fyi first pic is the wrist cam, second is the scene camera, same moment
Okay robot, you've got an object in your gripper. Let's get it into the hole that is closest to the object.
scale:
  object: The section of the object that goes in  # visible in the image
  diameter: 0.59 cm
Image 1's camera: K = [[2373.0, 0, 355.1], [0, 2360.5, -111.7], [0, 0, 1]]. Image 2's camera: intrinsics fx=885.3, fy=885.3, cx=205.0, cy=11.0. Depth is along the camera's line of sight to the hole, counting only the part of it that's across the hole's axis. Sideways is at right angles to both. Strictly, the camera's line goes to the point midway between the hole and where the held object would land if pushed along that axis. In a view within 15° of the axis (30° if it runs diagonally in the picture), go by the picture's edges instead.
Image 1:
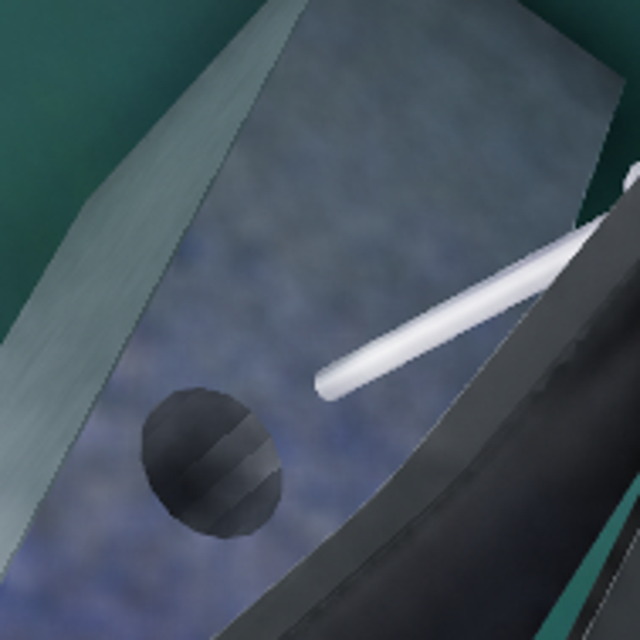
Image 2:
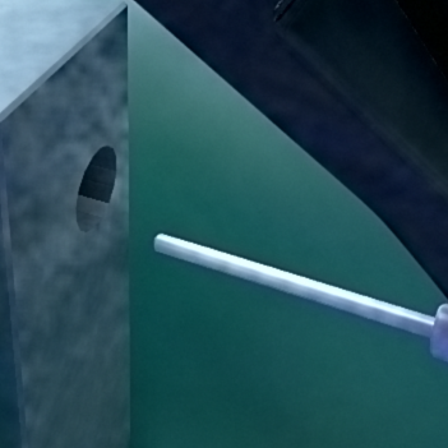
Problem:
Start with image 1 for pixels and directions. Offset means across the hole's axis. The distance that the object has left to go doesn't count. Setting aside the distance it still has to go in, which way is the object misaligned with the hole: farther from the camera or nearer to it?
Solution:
Farther
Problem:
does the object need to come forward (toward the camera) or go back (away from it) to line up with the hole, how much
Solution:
forward, 4 mm
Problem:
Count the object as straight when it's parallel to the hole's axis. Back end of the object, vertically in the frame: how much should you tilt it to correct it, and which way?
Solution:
8°, up
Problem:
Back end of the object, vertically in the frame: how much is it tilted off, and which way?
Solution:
8°, down
